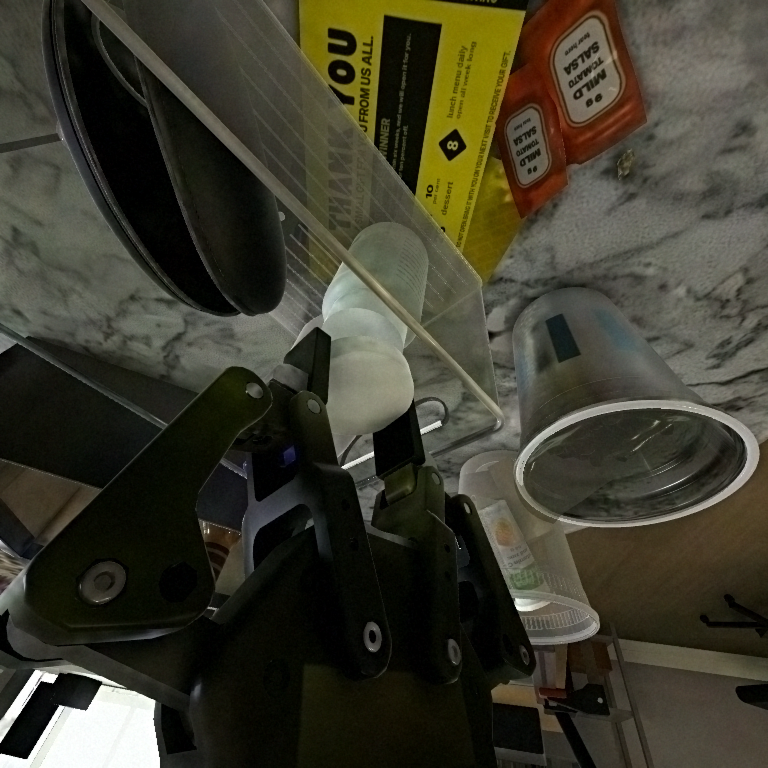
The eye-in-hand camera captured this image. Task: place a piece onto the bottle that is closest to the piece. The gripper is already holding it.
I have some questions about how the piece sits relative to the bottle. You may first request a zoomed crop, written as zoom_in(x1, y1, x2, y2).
zoom_in(240, 240, 450, 450)
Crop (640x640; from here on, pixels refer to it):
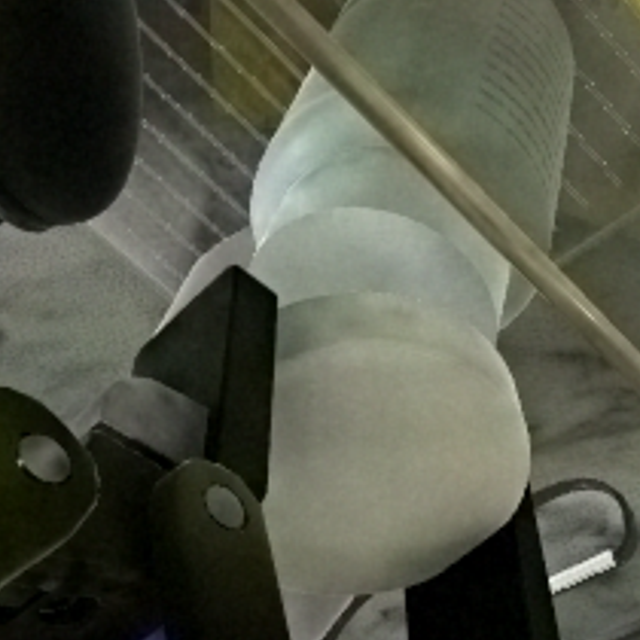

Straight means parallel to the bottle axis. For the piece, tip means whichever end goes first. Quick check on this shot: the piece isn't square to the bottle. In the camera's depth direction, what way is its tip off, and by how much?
Away from the camera, 5°

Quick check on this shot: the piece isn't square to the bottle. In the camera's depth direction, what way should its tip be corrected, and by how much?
Toward the camera, 5°

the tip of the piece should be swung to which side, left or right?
right

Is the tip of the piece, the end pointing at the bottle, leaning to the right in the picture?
No

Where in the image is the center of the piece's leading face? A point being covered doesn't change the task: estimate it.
[353, 429]

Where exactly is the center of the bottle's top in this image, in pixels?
[368, 321]

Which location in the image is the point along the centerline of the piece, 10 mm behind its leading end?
[358, 479]

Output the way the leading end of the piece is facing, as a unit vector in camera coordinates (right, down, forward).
[-0.13, -0.66, 0.74]

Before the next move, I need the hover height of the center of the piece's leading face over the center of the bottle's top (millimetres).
26

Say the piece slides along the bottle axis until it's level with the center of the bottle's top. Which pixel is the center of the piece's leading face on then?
[385, 320]

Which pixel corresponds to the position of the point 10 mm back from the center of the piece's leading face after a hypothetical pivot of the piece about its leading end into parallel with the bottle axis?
[338, 479]
